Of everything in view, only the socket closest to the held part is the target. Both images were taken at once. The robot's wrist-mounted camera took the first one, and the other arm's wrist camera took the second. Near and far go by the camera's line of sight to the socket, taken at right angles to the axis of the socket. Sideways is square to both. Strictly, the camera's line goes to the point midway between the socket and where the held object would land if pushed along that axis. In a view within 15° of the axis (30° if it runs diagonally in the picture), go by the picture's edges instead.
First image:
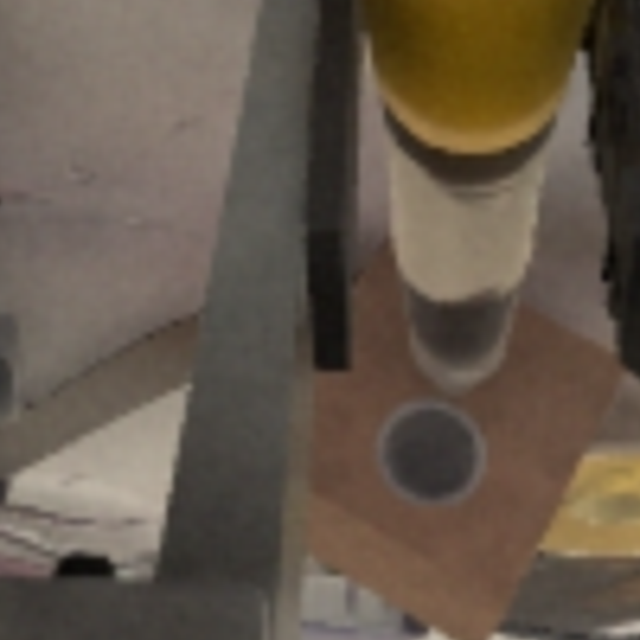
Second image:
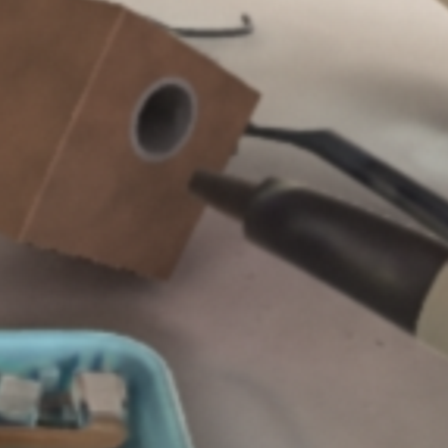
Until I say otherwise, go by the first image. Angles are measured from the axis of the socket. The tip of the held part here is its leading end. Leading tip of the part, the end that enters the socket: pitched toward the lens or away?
Away
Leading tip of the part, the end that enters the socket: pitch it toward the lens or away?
Toward the lens
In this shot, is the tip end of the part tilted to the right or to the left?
It's tilted to the right.
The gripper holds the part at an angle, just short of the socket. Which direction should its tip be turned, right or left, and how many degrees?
Left, 6 degrees
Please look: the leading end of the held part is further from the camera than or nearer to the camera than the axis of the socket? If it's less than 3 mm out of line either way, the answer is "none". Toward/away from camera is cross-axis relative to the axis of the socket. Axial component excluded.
further
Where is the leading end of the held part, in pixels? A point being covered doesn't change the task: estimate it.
x=455, y=376
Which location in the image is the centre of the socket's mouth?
x=431, y=452
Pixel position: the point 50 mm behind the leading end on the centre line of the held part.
x=462, y=225
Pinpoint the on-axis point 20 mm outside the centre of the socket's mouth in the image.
x=447, y=405
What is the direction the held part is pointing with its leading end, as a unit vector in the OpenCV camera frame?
[0.05, 0.54, 0.84]
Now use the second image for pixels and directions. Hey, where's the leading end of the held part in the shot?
x=198, y=182
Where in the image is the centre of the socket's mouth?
x=164, y=119
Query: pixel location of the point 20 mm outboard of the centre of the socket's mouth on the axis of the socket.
x=259, y=158
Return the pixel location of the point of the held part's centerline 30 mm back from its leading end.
x=357, y=252
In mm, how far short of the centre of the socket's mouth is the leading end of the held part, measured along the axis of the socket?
11 mm
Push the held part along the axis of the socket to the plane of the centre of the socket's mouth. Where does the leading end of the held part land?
x=150, y=162
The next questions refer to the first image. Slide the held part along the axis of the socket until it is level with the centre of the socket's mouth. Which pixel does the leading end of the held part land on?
x=446, y=402
